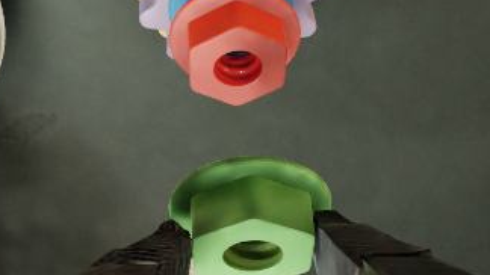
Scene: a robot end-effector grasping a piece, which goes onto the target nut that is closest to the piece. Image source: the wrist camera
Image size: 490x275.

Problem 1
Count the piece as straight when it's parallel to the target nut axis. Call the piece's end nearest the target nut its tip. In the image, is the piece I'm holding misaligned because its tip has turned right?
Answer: Yes
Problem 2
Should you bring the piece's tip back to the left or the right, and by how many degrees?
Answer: The left, 2°
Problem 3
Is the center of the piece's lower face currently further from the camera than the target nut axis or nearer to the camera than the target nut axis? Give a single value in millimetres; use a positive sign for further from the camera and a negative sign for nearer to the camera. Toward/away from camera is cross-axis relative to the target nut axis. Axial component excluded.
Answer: 1.8
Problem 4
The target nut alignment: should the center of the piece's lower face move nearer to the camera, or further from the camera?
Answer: nearer
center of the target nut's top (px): (237, 69)
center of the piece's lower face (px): (249, 202)
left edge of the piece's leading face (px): (169, 207)
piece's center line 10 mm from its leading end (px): (252, 243)
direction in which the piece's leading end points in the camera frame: [-0.02, -0.73, 0.68]
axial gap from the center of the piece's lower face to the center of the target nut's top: 39.0 mm
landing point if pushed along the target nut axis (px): (237, 74)
